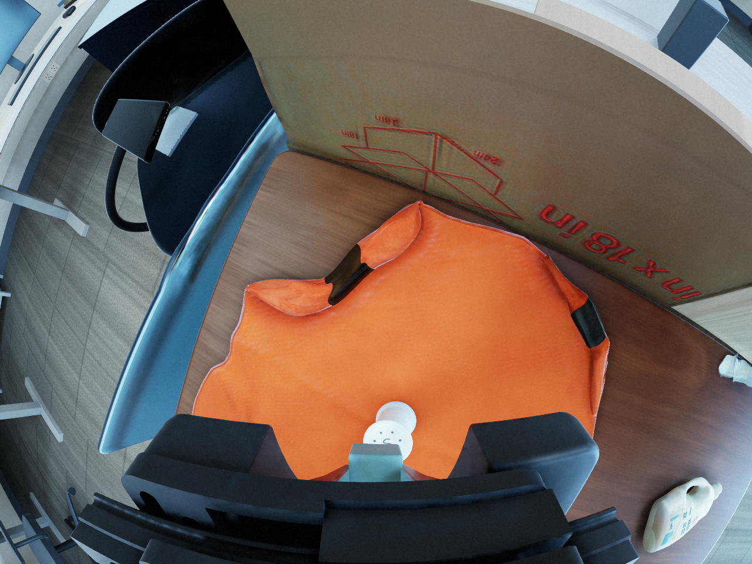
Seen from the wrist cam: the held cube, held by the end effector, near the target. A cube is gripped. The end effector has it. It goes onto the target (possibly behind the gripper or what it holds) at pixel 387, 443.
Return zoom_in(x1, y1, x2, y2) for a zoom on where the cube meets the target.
zoom_in(290, 390, 420, 520)
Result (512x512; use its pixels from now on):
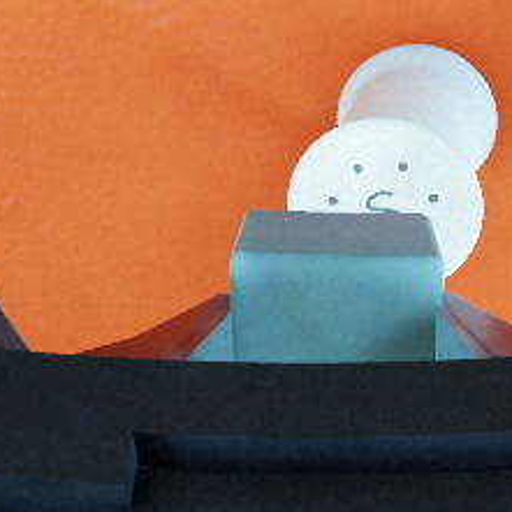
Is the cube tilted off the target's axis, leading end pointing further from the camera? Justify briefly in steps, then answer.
Leading end at [335, 293]
20 mm back along its center line: [335, 341]
If it were straight, that would be at [307, 361]
The difference has a component of 25.8 px nearer to the camera
At about 7.28 px/mm, that's 25.8 / 7.28 = 3.5 mm
Its rear end leans asin(3.5 / 20) = 10° that way, so its leading end points further from the camera
Answer: Yes
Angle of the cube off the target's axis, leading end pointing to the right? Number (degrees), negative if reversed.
-6
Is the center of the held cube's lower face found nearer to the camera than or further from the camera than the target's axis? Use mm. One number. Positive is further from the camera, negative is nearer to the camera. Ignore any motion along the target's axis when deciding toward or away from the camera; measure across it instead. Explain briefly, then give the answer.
Leading end at [335, 293], target at [383, 210]
Gap along the axis ≈ 27.5 mm
Pushed straight on, it lands at [365, 220]
Its miss has a component of 15.2 px further from the camera
Scale that way ≈ 6.02 px/mm
Offset = 15.2 / 6.02 = 2.5 mm
Answer: 2.5
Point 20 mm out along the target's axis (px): [365, 261]
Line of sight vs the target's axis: 22°
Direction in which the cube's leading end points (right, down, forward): [0.00, 0.26, 0.97]
